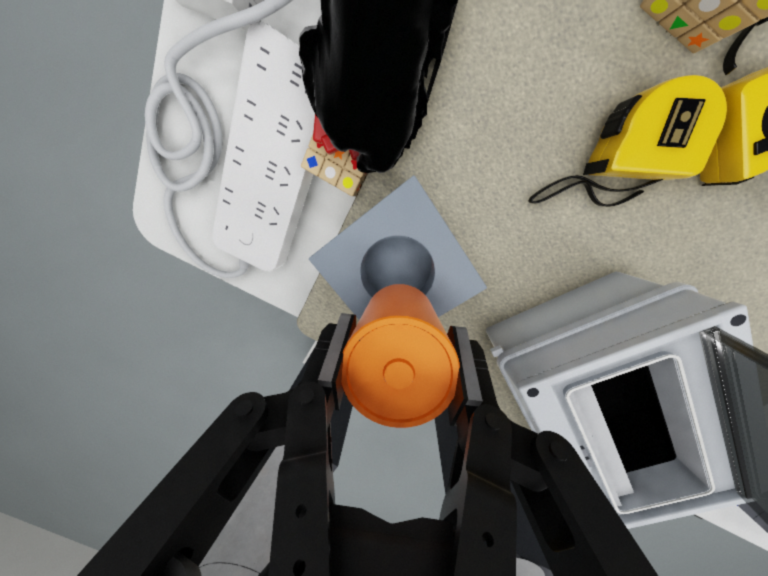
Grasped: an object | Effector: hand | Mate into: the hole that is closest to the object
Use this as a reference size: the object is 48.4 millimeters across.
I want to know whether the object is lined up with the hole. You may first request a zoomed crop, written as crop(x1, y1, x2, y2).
crop(230, 170, 540, 480)
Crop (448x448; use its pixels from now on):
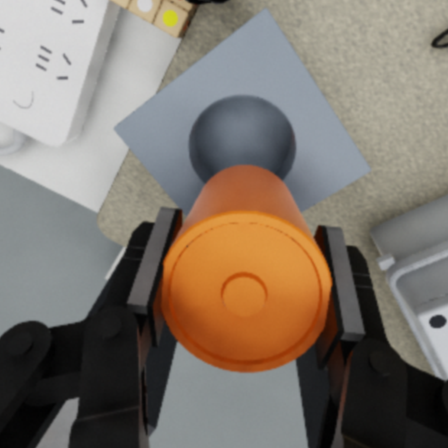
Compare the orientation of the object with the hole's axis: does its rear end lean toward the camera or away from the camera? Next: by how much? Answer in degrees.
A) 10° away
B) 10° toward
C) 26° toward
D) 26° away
B
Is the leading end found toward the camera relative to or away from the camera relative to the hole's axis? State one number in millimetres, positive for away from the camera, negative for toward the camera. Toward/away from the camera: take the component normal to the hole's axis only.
+30
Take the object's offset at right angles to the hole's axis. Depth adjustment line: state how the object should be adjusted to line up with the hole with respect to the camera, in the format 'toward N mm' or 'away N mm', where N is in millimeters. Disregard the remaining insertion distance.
toward 30 mm
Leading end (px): (245, 212)
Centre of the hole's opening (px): (241, 149)
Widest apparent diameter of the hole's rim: 107 px
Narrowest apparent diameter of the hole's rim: 102 px
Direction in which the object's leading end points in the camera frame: [0.06, -0.17, 0.98]
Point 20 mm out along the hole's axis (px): (240, 162)
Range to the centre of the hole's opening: 17.7 cm
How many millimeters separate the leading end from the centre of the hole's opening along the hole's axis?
Can't tell exactly at this size: about 0 to 16 mm. A closer look would help.
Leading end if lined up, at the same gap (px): (241, 154)
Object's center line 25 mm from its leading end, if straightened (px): (244, 238)
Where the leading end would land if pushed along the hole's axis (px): (245, 205)
